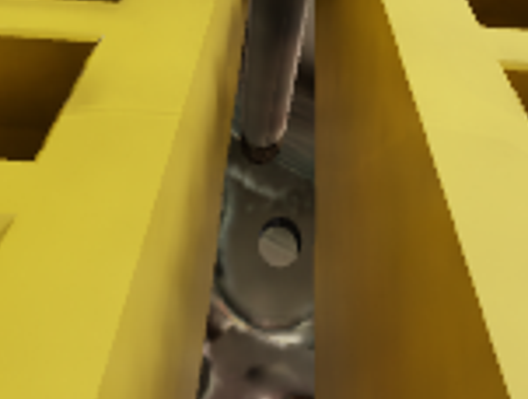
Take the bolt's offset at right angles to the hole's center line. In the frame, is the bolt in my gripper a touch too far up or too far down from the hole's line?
up
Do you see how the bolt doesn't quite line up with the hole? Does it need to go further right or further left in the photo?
It needs to go further right.
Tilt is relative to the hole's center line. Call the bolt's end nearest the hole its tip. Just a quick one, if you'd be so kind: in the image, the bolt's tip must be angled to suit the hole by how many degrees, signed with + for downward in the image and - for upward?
-6°
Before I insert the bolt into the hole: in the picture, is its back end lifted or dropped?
Lifted
